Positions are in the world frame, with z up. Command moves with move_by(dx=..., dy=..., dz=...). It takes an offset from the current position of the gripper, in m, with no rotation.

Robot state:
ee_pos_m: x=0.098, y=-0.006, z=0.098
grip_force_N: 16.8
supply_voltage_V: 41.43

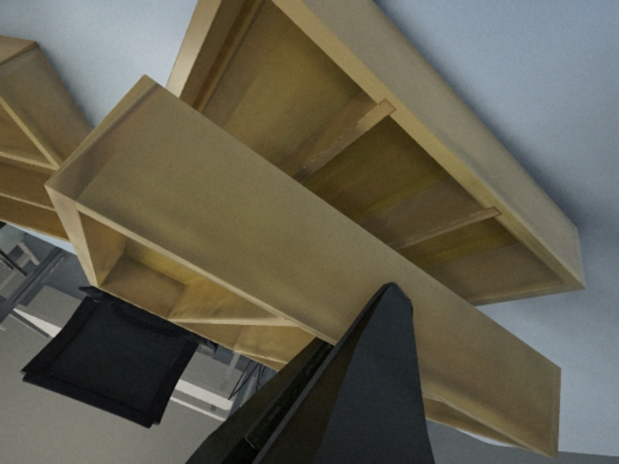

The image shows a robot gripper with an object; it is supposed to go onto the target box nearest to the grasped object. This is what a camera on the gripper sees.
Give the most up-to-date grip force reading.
16.8 N
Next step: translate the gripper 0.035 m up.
move_by(dx=0.000, dy=0.000, dz=0.035)
